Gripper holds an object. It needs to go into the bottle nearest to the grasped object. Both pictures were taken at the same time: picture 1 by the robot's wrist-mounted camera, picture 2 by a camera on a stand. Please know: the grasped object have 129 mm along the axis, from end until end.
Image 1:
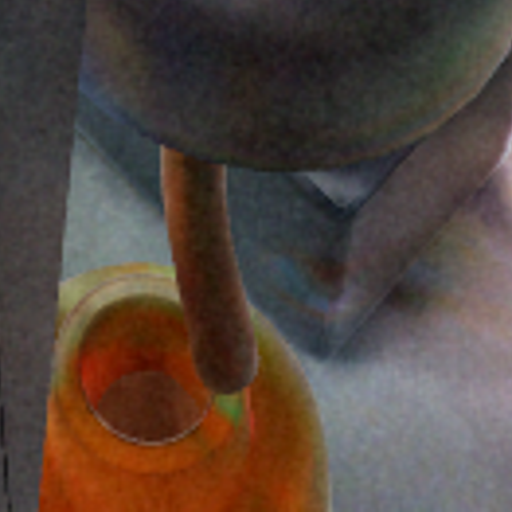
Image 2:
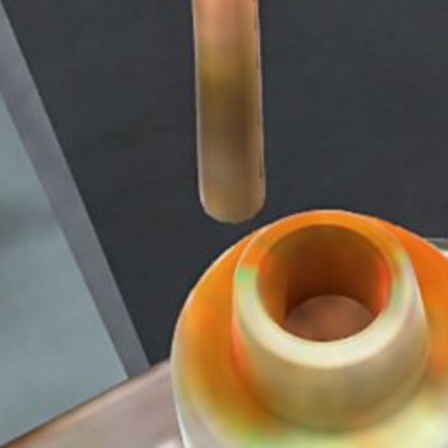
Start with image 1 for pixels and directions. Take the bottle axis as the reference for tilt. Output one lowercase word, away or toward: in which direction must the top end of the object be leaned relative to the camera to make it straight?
away

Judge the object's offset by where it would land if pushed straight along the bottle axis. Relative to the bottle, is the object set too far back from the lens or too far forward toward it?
Too far forward toward the lens, 4.5 mm.
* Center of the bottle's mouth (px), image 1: (147, 367)
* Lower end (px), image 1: (224, 360)
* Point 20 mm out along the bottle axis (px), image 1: (147, 277)
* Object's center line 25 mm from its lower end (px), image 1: (228, 259)
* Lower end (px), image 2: (234, 201)
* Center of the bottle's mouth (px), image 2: (323, 283)
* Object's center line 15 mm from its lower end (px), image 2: (215, 112)
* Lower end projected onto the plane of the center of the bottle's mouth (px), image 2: (247, 260)
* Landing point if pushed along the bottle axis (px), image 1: (222, 418)

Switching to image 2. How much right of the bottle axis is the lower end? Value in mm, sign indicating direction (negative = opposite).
-8.0

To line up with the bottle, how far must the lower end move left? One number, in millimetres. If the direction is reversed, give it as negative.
-8.0
